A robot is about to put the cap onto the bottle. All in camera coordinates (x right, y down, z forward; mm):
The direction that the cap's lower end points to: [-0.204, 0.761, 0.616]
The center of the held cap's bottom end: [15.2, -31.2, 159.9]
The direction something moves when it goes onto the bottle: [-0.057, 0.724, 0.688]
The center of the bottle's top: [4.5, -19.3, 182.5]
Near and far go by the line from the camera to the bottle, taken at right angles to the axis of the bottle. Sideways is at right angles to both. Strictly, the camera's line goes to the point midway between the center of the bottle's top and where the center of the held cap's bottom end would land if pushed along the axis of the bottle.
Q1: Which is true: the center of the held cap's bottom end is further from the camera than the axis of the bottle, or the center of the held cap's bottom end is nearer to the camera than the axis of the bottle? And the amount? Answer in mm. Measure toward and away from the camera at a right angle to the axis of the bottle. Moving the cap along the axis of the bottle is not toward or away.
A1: Nearer, 7.2 mm

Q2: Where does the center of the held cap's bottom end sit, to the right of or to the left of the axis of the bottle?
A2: Right

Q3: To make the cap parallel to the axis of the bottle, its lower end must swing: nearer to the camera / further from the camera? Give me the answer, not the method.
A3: Further

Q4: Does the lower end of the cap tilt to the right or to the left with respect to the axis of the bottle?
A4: Left
